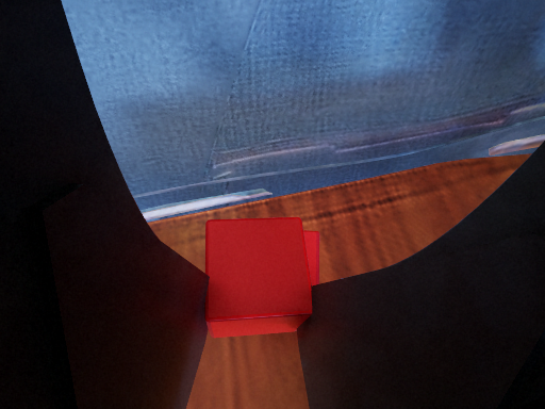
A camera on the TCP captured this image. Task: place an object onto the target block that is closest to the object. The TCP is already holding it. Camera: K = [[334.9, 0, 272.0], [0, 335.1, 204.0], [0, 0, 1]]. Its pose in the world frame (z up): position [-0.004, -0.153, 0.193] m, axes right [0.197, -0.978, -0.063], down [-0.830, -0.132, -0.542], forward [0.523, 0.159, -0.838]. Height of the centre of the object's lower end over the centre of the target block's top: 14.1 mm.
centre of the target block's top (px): [284, 259]
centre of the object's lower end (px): [252, 291]
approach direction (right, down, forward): [0.06, 0.54, 0.84]
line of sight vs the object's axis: 15°
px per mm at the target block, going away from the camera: 2.2
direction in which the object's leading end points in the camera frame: [-0.11, 0.49, 0.86]
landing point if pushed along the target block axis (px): [256, 303]
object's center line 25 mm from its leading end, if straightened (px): [242, 263]
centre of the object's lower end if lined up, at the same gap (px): [283, 244]

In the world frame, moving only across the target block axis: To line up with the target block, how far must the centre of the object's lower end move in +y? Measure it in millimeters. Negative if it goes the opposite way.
-7.8

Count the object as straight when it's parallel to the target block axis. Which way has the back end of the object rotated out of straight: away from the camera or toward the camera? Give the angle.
Toward the camera, 5°

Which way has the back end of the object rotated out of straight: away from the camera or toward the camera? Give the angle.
Toward the camera, 5°

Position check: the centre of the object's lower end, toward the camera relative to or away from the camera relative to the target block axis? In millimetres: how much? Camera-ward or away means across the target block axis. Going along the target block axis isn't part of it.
toward, 15.8 mm

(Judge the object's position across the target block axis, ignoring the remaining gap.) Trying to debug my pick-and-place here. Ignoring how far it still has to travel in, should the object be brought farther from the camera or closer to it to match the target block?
Farther

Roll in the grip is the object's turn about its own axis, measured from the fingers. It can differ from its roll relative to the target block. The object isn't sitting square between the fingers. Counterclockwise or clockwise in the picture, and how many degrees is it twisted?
Counterclockwise, 9°

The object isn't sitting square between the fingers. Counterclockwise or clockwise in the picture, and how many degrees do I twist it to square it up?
Clockwise, 9°

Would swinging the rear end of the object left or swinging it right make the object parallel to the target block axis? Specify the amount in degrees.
left, 9°

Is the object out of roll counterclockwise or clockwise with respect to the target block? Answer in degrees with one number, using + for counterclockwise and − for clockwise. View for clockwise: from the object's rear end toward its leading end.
10

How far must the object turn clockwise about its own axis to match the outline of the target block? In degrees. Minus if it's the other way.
10

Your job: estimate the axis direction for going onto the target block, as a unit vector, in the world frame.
[0.00, 0.00, -1.00]

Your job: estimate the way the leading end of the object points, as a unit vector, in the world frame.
[0.02, 0.18, -0.98]

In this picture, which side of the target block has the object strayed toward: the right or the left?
It has strayed toward the left.

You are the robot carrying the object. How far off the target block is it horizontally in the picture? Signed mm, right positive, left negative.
-14.7 mm

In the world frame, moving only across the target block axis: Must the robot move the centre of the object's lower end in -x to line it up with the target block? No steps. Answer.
no

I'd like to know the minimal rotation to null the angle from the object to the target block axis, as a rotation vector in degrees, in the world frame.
[-10, 1, 0]
